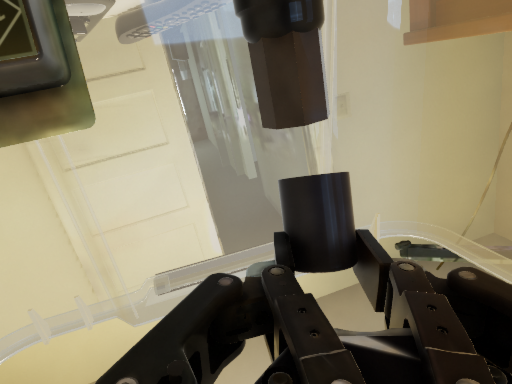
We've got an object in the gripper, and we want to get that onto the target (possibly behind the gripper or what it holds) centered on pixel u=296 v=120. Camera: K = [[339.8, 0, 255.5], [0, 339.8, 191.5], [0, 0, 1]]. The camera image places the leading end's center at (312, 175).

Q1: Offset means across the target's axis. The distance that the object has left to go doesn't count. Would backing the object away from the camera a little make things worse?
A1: Yes
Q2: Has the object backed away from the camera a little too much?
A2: Yes
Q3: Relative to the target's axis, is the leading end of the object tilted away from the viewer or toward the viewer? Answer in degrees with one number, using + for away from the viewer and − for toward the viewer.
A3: +20
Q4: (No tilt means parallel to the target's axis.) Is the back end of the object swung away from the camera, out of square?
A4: No
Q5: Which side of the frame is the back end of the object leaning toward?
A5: Left
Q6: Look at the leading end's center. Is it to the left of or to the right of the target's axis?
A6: right
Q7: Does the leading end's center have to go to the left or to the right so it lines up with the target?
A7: left
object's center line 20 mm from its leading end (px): (317, 216)
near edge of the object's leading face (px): (313, 174)
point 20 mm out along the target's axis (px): (302, 165)
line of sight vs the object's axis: 89 degrees
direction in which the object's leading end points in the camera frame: [-0.11, -0.99, -0.01]
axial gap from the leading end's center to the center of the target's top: 30.2 mm
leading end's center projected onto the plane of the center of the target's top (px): (304, 114)
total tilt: 20 degrees
